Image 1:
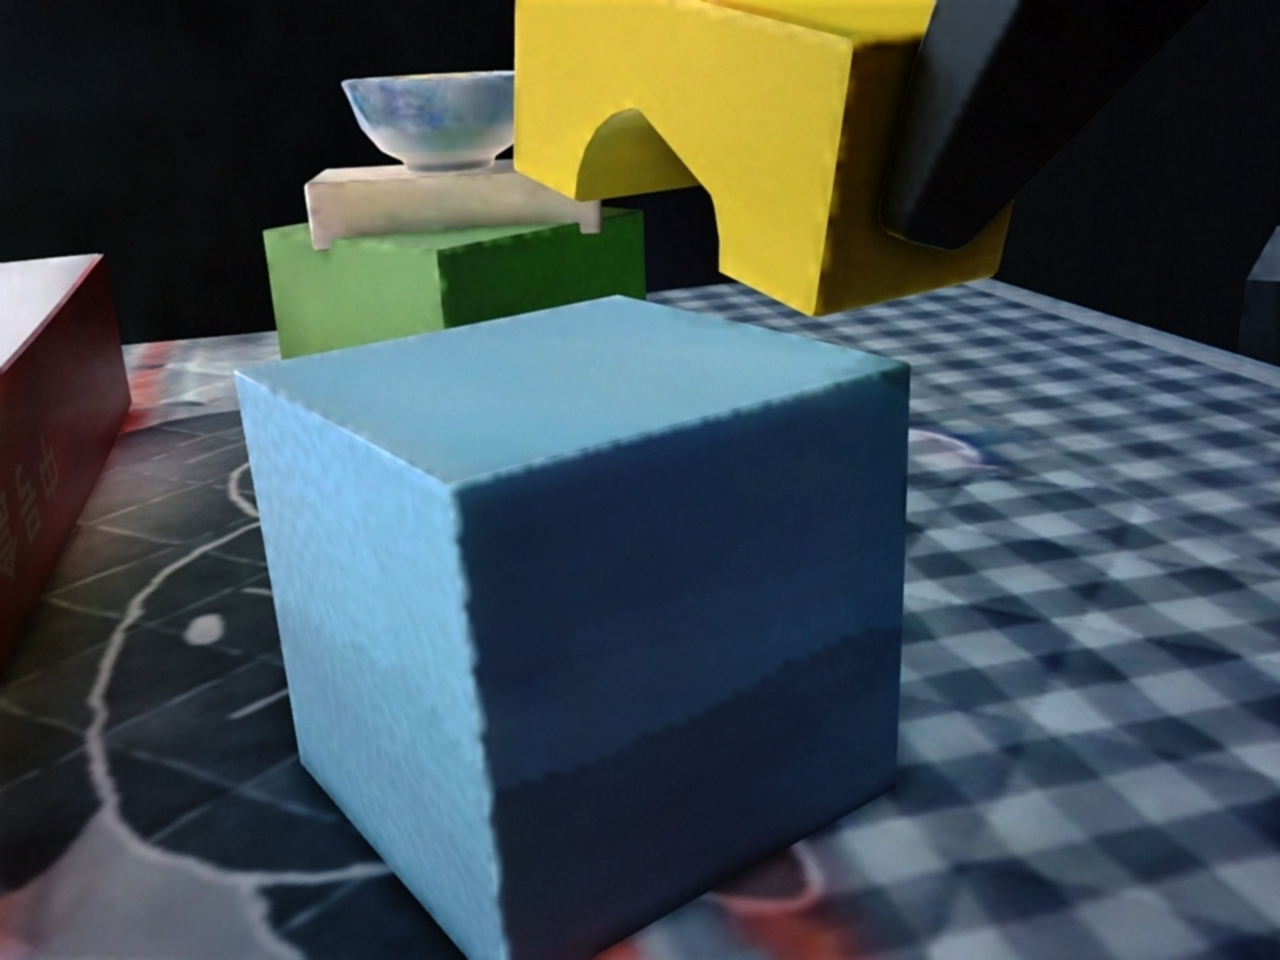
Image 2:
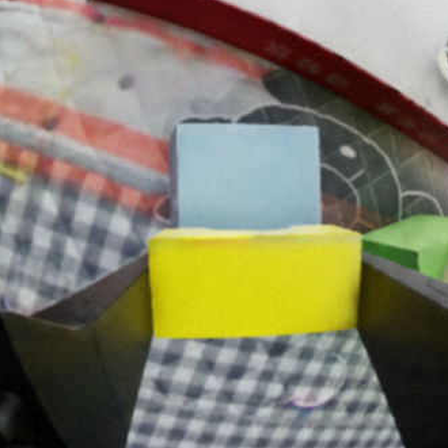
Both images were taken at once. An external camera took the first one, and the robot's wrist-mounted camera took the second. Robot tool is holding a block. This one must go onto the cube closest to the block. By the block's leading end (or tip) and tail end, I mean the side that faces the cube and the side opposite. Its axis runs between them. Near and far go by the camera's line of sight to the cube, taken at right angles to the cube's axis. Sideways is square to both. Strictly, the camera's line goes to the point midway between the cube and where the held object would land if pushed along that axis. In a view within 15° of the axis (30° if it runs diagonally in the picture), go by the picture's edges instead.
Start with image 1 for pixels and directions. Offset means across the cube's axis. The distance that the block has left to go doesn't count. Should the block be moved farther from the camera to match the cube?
No
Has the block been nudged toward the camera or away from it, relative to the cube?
Away from it
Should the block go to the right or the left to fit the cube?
It should go to the left.
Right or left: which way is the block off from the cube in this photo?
It's off to the right.
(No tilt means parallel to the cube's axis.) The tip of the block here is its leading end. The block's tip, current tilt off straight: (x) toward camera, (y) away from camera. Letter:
y
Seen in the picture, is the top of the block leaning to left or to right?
right
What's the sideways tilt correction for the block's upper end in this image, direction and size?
Left, 6°
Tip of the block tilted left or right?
Left
